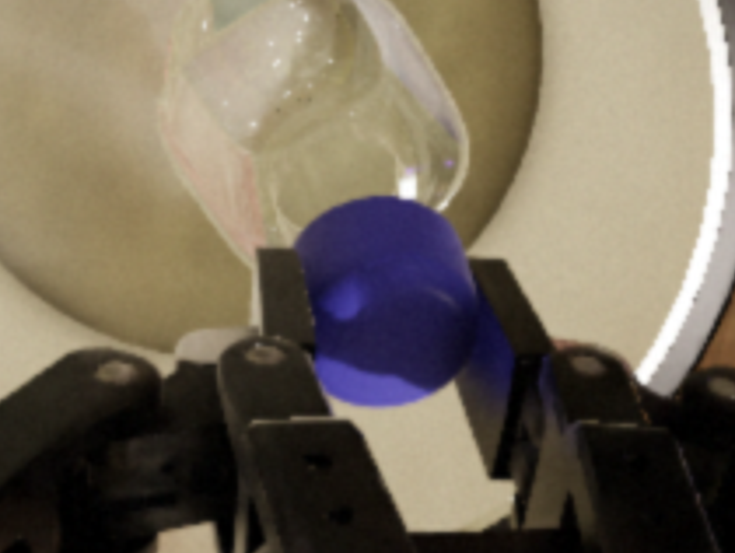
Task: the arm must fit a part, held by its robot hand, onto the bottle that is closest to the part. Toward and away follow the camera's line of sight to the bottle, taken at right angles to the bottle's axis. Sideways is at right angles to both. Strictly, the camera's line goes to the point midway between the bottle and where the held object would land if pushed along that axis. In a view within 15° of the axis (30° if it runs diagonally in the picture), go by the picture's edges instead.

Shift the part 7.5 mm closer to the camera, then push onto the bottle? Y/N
No. Swing the part's back end 6° right and 12° closer to the camera, pivoting on its leading end. Then make that move, and guide it straight on.
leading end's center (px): (374, 272)
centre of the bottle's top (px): (346, 207)
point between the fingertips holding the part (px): (375, 304)
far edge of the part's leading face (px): (403, 336)
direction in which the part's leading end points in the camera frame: [0.00, -0.56, 0.83]
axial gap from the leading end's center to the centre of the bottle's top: 14.4 mm
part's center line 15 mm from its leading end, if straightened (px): (390, 309)
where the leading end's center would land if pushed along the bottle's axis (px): (362, 242)
